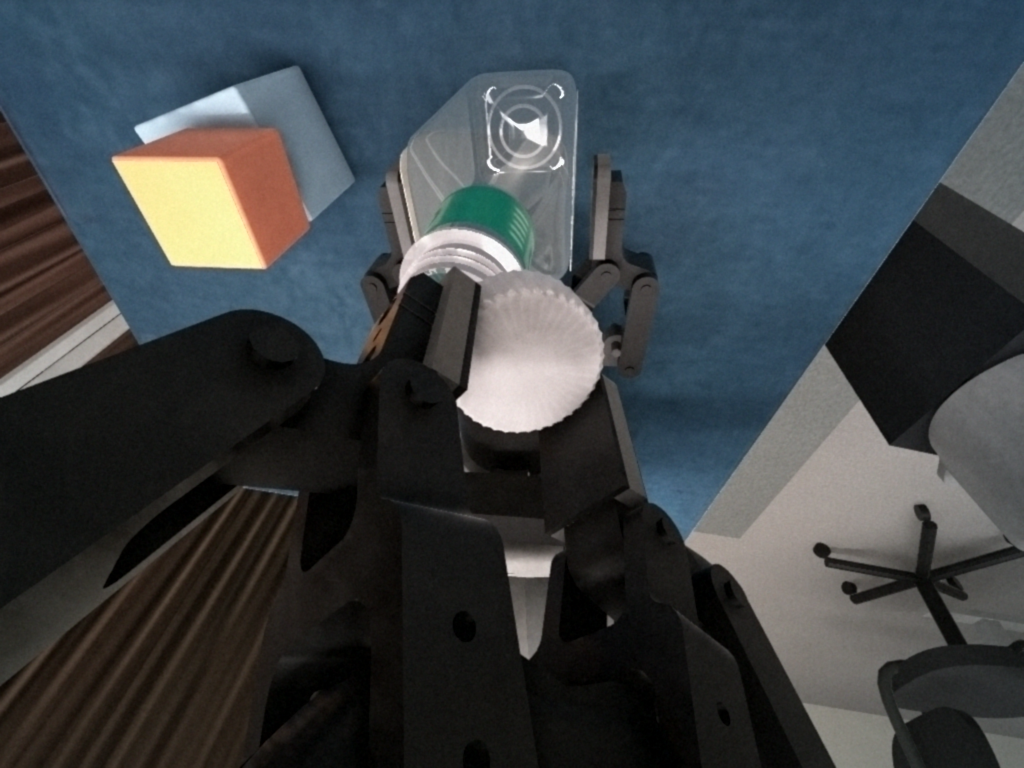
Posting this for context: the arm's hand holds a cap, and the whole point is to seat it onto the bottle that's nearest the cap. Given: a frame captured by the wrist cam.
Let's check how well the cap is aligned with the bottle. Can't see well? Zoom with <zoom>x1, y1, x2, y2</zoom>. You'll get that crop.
<zoom>370, 160, 790, 580</zoom>
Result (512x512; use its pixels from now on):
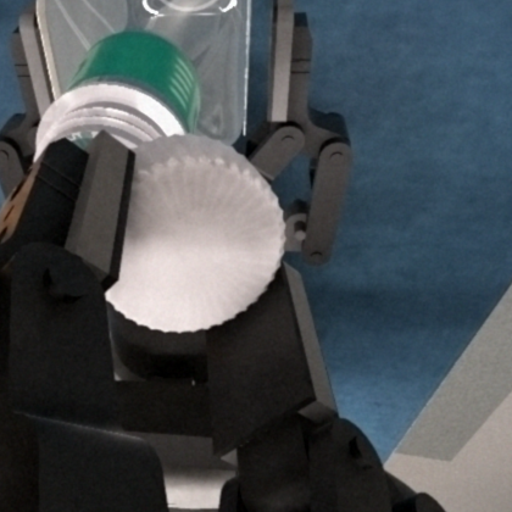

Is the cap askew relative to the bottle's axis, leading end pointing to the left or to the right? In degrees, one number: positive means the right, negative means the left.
-12

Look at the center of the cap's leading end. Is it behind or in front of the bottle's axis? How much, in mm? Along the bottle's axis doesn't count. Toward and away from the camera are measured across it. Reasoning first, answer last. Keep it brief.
Leading end at (178, 222), bottle at (100, 194)
Gap along the axis ≈ 9.4 mm
Pushed straight on, it lands at (183, 196)
Its miss has a component of 21.1 px toward the viewer
Scale that way ≈ 3.77 px/mm
Offset = 21.1 / 3.77 = 5.6 mm
=> 5.6 mm in front

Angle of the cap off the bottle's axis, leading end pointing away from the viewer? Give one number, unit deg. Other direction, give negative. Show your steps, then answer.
Leading end at (178, 222)
10 mm back along its center line: (187, 244)
If it were straight, that would be at (172, 254)
The difference has a component of 12.0 px toward the viewer
At about 4.09 px/mm, that's 12.0 / 4.09 = 2.9 mm
Its rear end leans asin(2.9 / 10) = 17° that way, so its leading end points away from the viewer
=> 17

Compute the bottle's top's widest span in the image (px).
141

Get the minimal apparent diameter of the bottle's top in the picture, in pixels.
111

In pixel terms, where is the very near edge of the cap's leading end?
(200, 133)

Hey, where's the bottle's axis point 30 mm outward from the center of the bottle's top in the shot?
(65, 288)

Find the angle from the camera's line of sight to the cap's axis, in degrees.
26
